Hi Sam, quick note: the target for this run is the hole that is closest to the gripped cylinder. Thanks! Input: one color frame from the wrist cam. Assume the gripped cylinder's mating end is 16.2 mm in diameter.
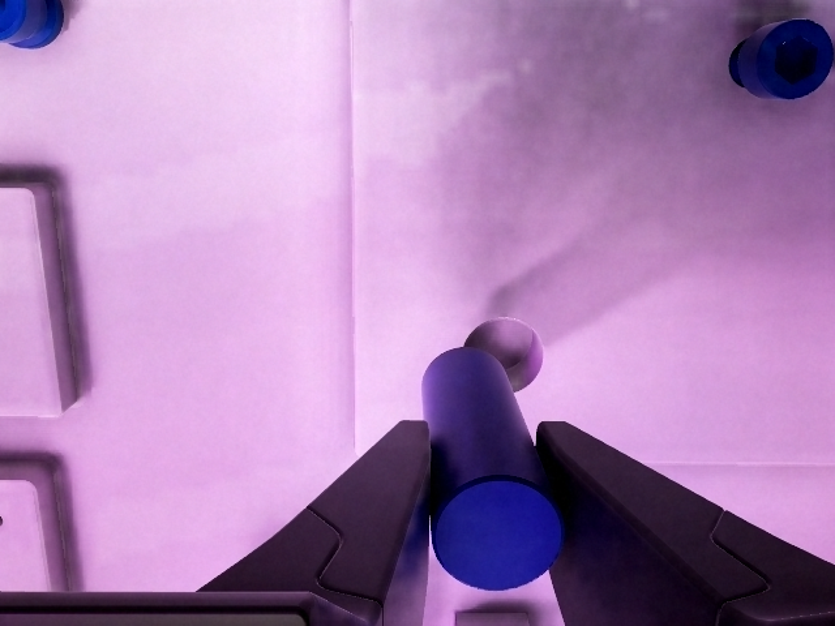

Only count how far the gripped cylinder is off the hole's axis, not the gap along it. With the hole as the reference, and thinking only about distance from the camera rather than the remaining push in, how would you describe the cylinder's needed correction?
Further from the camera

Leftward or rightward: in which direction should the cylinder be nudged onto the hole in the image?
Rightward

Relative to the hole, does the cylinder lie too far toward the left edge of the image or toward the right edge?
It lies too far toward the left edge.

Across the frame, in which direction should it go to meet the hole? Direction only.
right
